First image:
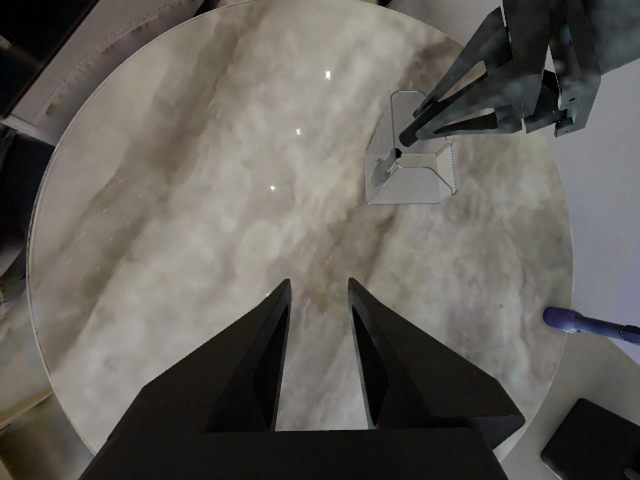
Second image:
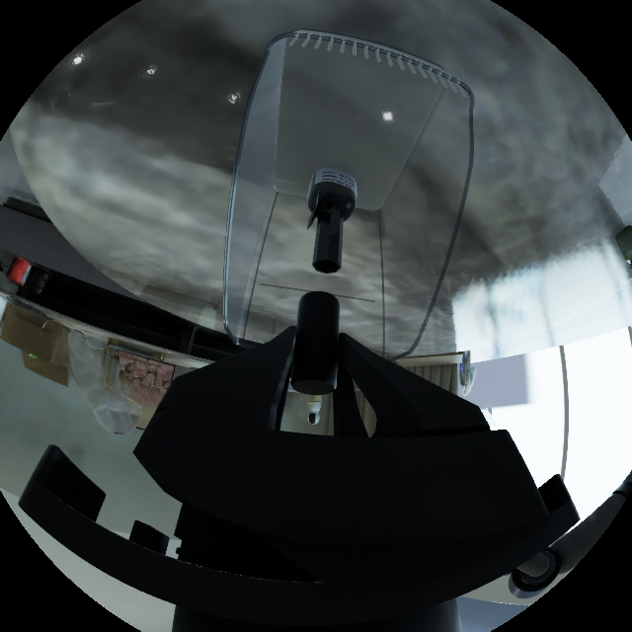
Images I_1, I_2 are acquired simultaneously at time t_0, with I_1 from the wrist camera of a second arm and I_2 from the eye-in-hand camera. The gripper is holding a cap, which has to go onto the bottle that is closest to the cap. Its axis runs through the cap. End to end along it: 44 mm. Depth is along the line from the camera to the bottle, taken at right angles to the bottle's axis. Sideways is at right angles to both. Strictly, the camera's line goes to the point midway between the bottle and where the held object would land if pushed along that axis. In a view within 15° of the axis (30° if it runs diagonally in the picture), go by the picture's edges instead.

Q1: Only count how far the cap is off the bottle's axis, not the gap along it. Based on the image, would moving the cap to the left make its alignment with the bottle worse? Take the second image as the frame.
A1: Yes

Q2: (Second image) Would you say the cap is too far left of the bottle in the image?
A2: Yes

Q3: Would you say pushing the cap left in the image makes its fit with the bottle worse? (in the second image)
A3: Yes

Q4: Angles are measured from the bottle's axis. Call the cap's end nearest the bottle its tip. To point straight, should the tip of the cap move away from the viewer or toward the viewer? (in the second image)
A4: toward

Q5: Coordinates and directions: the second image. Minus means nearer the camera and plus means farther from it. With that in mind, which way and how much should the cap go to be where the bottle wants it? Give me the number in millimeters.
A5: +2 mm
